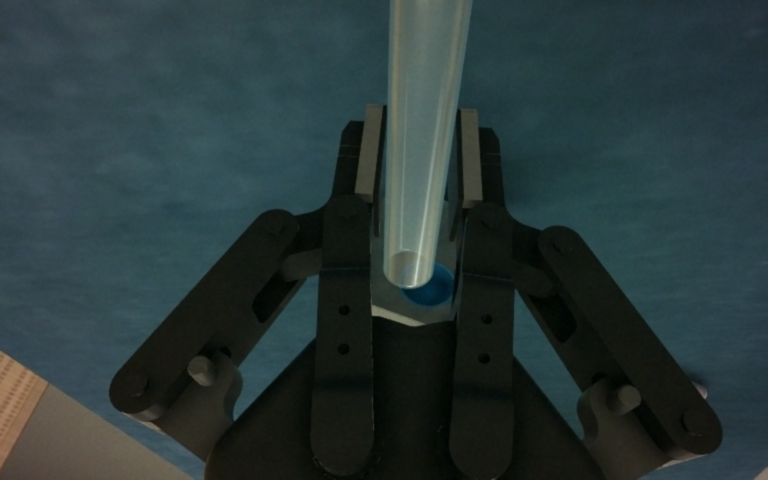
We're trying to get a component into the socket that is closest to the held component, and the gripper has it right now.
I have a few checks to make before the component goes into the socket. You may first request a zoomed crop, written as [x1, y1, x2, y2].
[260, 110, 560, 410]
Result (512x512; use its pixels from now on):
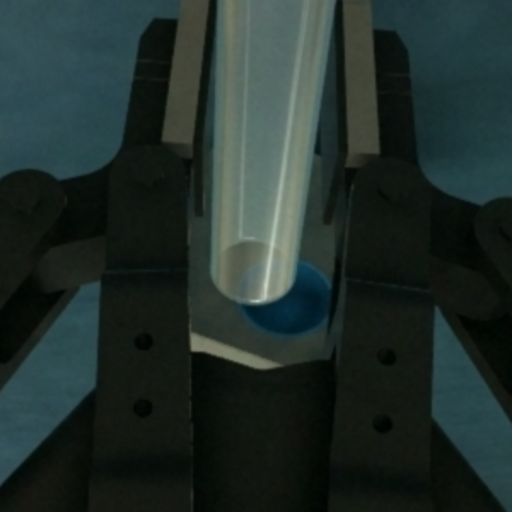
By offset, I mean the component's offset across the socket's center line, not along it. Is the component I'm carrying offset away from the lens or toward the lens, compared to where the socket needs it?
It's offset toward the lens.
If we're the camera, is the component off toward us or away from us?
toward us
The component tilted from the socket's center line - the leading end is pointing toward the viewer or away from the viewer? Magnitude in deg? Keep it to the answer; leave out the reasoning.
0°
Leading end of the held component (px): [253, 271]
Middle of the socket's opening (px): [285, 296]
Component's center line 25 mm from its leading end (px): [258, 202]
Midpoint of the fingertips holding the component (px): [271, 55]
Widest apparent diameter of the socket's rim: 91 px
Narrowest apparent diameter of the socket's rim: 73 px
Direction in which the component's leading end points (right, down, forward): [-0.02, 0.66, 0.75]
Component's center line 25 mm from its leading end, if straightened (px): [259, 202]
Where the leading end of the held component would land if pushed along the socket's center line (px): [248, 320]
